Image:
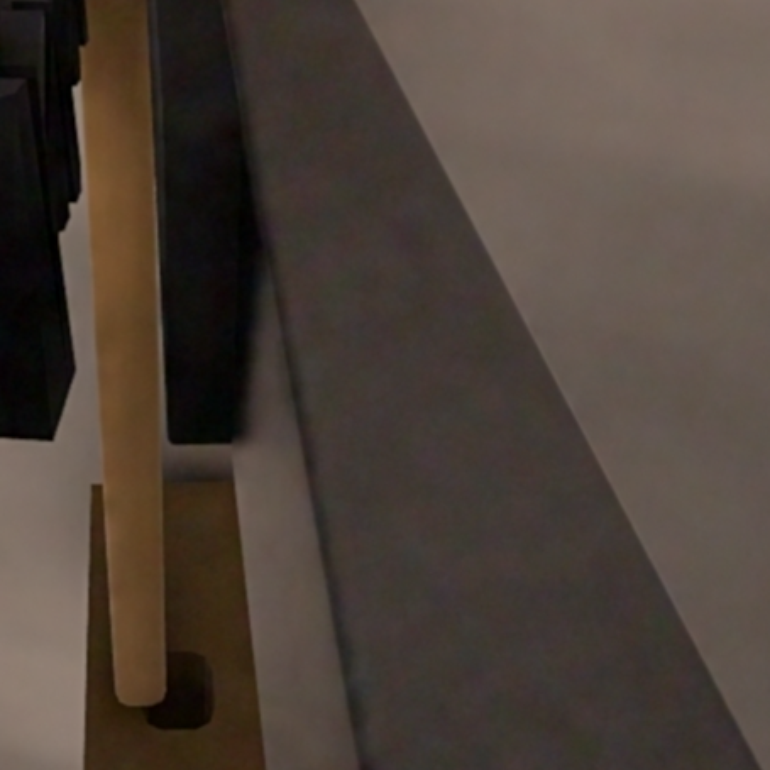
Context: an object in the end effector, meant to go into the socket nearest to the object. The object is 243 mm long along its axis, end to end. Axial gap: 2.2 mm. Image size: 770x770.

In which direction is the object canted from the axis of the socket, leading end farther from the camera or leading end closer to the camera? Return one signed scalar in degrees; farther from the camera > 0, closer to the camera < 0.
+0.8
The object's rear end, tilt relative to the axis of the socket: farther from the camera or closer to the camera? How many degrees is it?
0.8° closer
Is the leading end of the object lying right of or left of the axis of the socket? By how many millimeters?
5.1 mm left
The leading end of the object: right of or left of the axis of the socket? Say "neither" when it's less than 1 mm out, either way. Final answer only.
Left
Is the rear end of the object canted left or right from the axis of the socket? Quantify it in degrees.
0.1° left
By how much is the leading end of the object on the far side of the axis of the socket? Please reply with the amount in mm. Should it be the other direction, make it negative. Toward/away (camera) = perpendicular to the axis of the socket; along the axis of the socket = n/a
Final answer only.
-0.2
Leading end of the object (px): (140, 682)
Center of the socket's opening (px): (177, 689)
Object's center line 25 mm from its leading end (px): (136, 573)
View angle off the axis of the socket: 27.8°
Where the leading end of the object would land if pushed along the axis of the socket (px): (140, 690)
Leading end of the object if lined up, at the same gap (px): (177, 680)
